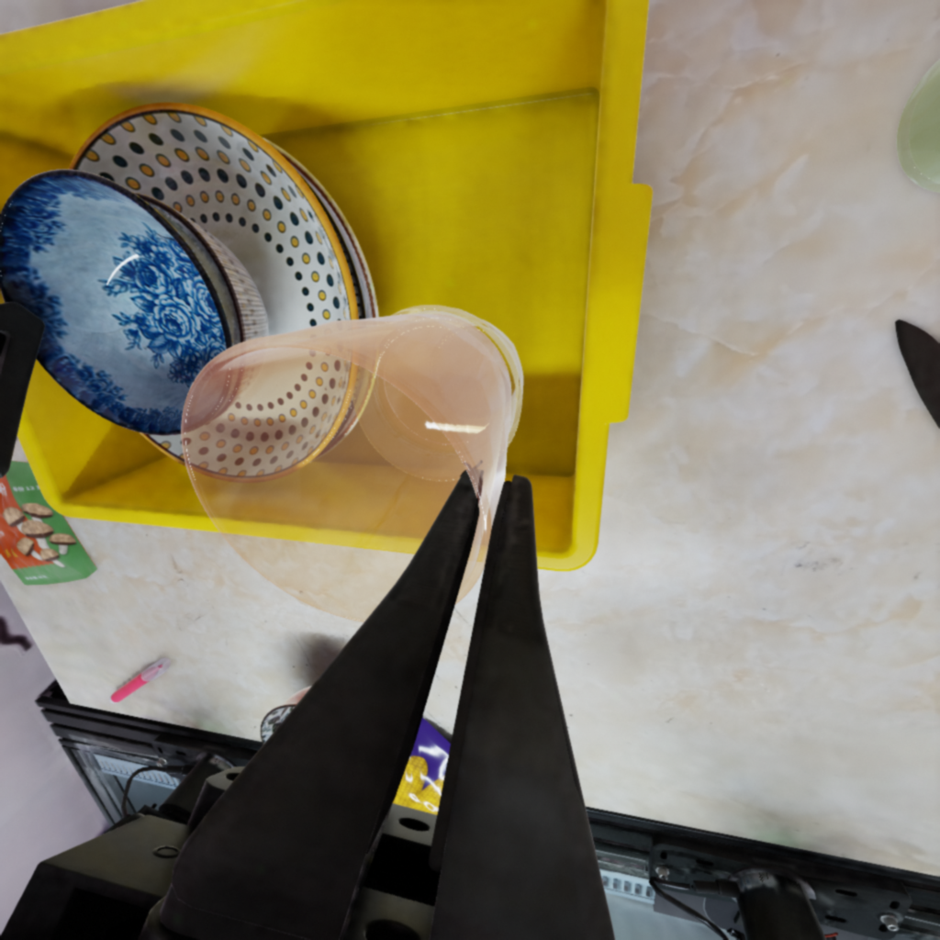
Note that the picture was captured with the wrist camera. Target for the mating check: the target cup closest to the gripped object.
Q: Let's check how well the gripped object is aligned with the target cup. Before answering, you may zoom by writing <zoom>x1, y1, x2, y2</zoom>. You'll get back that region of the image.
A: <zoom>330, 160, 720, 550</zoom>
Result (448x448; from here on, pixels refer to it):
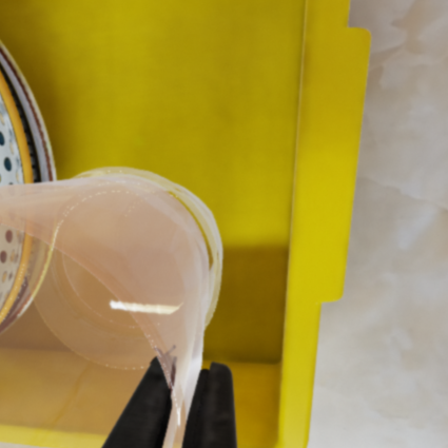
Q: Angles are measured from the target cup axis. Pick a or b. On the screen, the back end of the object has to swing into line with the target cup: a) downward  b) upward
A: b
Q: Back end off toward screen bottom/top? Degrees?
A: Toward screen bottom, 9°
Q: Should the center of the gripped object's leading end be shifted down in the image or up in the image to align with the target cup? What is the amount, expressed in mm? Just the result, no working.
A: 8.4 mm down
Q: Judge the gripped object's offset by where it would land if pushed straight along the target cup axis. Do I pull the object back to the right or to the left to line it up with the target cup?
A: left
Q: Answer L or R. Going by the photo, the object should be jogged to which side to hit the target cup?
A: L
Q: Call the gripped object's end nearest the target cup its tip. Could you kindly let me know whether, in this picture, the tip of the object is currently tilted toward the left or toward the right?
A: The tip is tilted toward the right.
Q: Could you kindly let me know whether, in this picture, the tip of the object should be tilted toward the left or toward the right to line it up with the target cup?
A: The tip should be tilted toward the left.
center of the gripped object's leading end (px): (127, 263)
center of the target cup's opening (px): (118, 276)
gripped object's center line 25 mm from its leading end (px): (103, 288)
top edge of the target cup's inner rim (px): (114, 172)
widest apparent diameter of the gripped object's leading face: 169 px
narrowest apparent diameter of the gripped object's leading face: 148 px
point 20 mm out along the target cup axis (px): (101, 287)
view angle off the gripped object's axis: 27 degrees
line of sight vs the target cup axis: 22 degrees
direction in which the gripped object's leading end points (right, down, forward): [0.26, -0.49, 0.83]
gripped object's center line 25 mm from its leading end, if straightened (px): (105, 277)
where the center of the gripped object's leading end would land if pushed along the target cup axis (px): (138, 256)
